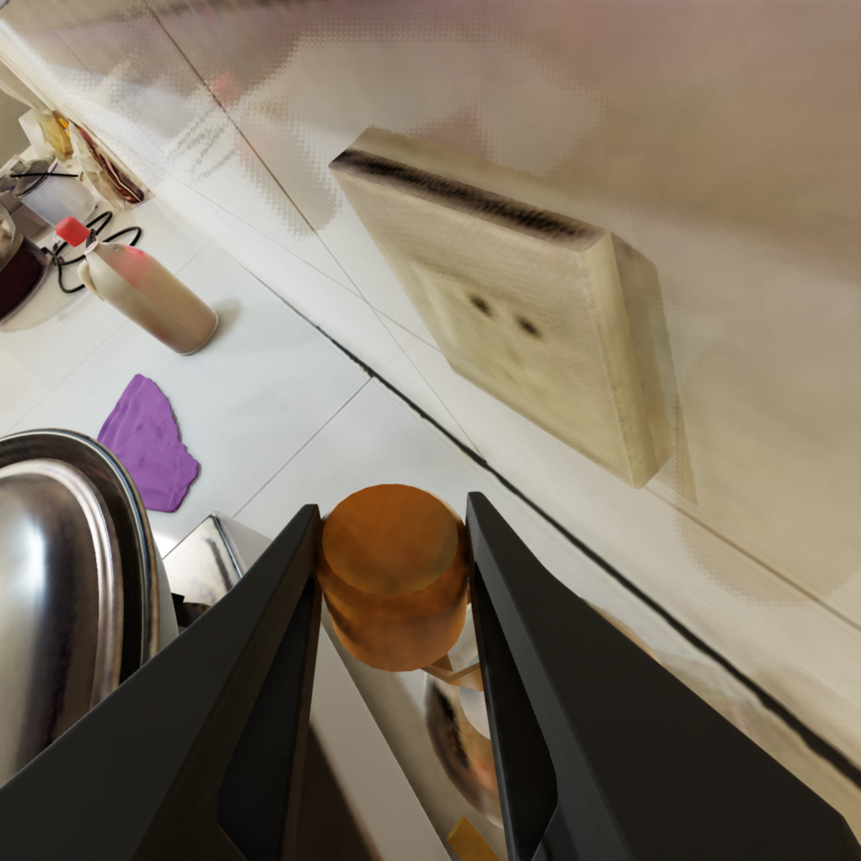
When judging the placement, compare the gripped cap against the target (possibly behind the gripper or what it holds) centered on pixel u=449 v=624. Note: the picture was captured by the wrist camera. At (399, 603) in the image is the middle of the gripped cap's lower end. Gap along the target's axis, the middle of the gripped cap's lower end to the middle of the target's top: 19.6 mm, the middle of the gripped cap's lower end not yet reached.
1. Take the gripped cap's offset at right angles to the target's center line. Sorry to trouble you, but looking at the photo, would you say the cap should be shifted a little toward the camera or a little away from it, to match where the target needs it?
toward
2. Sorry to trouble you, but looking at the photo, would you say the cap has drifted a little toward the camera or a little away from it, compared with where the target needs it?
away
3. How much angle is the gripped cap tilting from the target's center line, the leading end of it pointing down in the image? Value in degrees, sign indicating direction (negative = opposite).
26
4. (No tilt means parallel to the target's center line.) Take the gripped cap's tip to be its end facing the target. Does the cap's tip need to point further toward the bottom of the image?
No
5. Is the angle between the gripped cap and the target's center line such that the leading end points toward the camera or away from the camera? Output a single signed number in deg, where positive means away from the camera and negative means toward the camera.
17
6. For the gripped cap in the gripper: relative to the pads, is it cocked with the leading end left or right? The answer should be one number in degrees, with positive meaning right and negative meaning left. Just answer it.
-2
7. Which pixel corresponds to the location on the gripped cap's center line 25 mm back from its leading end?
(398, 543)
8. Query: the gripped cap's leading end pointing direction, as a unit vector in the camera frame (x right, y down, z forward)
[-0.04, 0.75, 0.67]
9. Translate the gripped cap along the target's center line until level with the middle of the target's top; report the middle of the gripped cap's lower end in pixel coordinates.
(431, 618)
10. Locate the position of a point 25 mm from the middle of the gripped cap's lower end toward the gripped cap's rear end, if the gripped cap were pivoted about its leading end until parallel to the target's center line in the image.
(343, 576)
